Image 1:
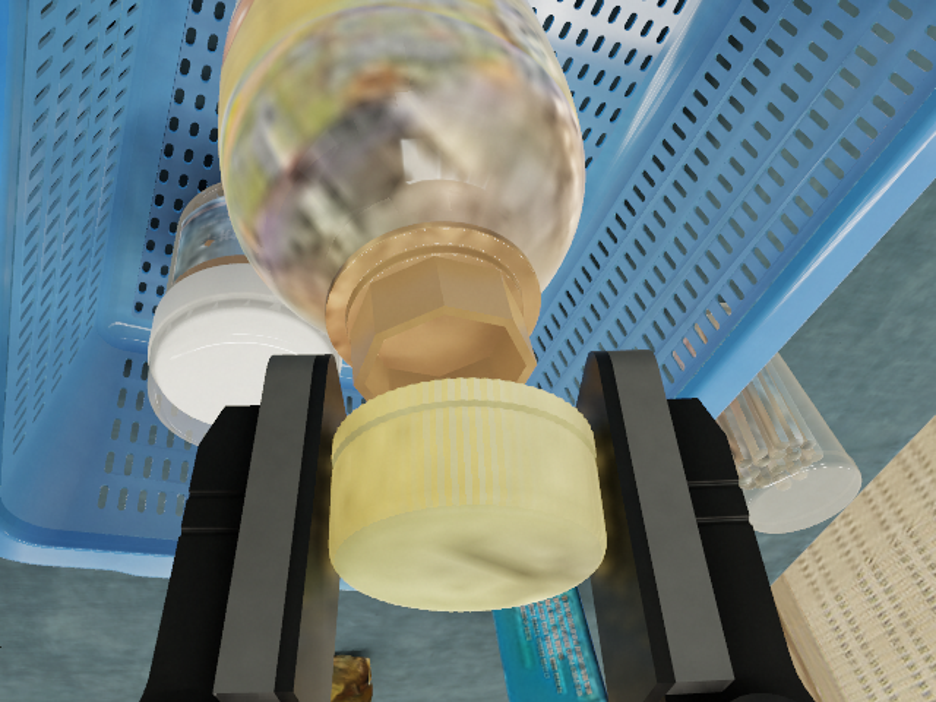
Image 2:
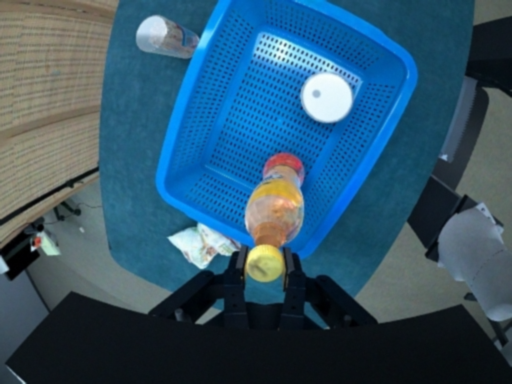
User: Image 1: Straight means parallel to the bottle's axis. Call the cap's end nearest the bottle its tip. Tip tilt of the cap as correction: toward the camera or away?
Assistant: As correction, the tip should be tilted 7.0° away from the camera.
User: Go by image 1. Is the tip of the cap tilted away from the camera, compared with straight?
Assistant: No
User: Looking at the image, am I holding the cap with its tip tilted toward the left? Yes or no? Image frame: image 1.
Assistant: No
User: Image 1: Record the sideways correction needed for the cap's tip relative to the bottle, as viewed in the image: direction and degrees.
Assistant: Left, 7.8°
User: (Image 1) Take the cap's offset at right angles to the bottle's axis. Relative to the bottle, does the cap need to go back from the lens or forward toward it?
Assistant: Back from the lens, 4.5 mm.
